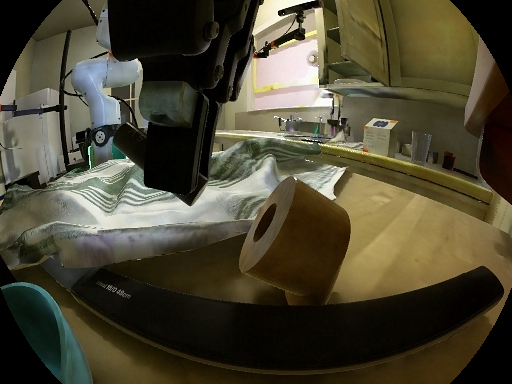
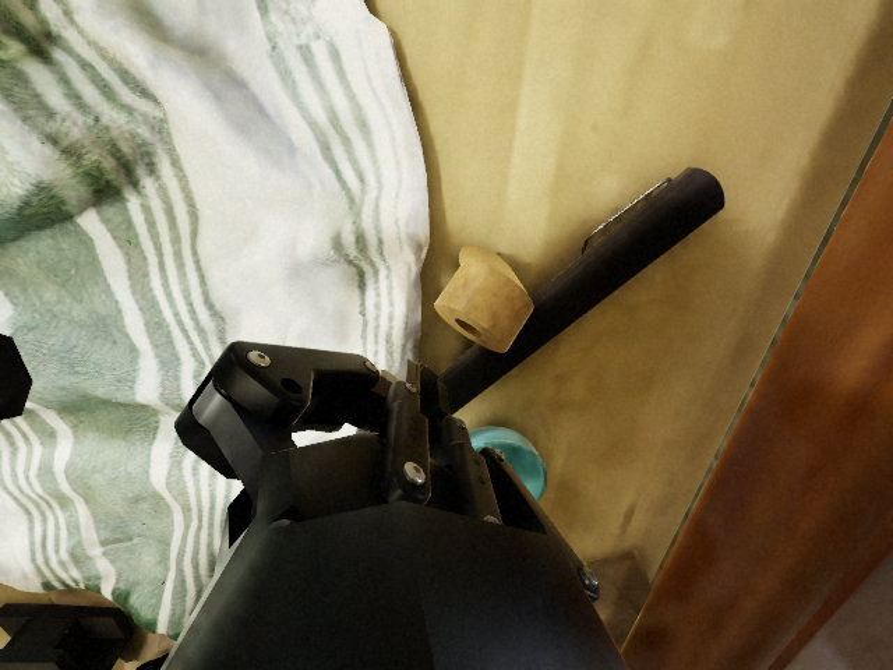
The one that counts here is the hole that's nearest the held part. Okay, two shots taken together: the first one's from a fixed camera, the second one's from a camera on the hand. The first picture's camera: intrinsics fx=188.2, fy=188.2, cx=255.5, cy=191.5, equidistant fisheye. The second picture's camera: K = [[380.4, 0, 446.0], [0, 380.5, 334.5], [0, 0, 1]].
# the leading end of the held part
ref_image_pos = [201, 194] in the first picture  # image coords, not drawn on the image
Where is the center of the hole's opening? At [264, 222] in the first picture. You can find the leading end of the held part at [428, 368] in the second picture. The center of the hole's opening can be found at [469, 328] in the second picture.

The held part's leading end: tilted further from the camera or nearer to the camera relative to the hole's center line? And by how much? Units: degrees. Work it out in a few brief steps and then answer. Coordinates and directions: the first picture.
If it were straight, the held part would be seen about 97° from end-on
It's seen about 96° from end-on
Its rear end leans 97 - 96 = 1° nearer to the camera, so its leading end points further from the camera
Answer: further, 1°
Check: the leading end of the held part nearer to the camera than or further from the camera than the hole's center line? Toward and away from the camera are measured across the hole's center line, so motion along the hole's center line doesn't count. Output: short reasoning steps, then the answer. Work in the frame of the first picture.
The first picture: leading end at [201, 194], hole at [264, 222]
The second picture: leading end at [428, 368], hole at [469, 328]
Let g be the gap along the axis, d the offset away from the first picture's camera, and s the offset downward in the first picture
s ≈ 2.6 mm
In the first picture it looks 29.0 mm out along the axis: 0.97 g + 0.24 d = 29.0
In the second picture it looks -6.0 mm across the axis (right is positive): -0.99 d + 0.13 s = -6.0
Solving: g = 28.3 mm, d = 6.4 mm
Answer: further
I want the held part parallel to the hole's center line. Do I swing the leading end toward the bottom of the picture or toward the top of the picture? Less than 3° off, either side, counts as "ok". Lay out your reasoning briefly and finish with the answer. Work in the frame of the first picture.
Leading end at [201, 194]
50 mm back along its center line: [122, 134]
If it were straight, that would be at [118, 143]
The difference has a component of 10.1 px toward the top of the picture
At about 2.08 px/mm, that's 10.1 / 2.08 = 4.9 mm
Its rear end leans asin(4.9 / 50) = 6° that way, so its leading end points toward the bottom of the picture
Answer: up
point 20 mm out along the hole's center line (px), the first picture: [220, 198]
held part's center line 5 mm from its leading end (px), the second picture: [422, 377]
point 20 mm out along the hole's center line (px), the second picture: [447, 361]
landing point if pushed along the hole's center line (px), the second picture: [458, 323]
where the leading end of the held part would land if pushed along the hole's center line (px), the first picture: [258, 226]
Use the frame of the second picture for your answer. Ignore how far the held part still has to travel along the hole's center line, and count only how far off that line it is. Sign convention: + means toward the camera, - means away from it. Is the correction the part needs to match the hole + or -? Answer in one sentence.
The correction is +.
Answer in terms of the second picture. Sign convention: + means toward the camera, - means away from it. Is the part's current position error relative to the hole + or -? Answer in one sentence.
The error is -.
